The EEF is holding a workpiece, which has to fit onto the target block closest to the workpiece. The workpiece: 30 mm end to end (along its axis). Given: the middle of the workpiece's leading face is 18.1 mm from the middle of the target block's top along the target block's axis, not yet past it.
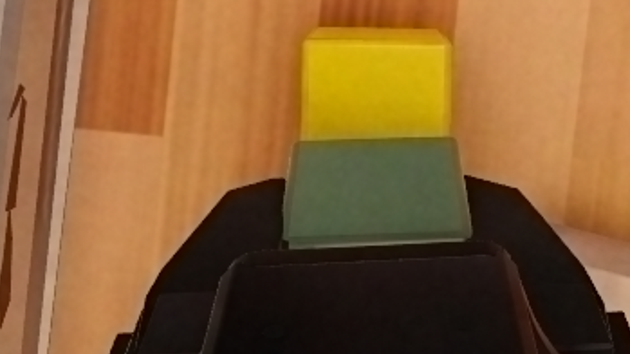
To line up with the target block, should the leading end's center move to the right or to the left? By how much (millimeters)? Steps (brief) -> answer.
Leading end at x=376, y=204, target block at x=375, y=113
Gap along the axis ≈ 18.1 mm
Pushed straight on, it lands at x=377, y=179
Its miss has a component of 1.0 px to the right
Scale that way ≈ 5.26 px/mm
Offset = 1.0 / 5.26 = 0.2 mm
Answer: 0.2 mm left

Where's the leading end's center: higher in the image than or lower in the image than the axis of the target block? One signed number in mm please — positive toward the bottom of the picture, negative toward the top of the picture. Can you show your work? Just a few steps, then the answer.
Leading end at x=376, y=204, target block at x=375, y=113
Gap along the axis ≈ 18.1 mm
Pushed straight on, it lands at x=377, y=179
Its miss has a component of 66.1 px toward the bottom of the picture
Scale that way ≈ 5.2 px/mm
Offset = 66.1 / 5.2 = 12.7 mm
Answer: 12.7

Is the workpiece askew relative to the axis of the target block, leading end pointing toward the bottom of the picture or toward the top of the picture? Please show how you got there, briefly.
Leading end at x=376, y=204
10 mm back along its center line: x=377, y=240
If it were straight, that would be at x=376, y=221
The difference has a component of 20.4 px toward the bottom of the picture
At about 6.02 px/mm, that's 20.4 / 6.02 = 3.4 mm
Its rear end leans asin(3.4 / 10) = 20° that way, so its leading end points toward the top of the picture
Answer: Up

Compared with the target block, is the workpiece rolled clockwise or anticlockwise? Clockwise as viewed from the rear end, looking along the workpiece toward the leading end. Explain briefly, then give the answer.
Across its leading end, its midline runs from x=295, y=207 to x=457, y=202
Matched to the target block, that would run from x=295, y=204 to x=457, y=204
So it's rolled about 2° anticlockwise
Answer: Anticlockwise
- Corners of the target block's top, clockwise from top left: x=301, y=38, x=453, y=40, x=449, y=187, x=298, y=186
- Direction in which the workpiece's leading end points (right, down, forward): [-0.07, -0.38, 0.92]
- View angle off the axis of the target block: 10°
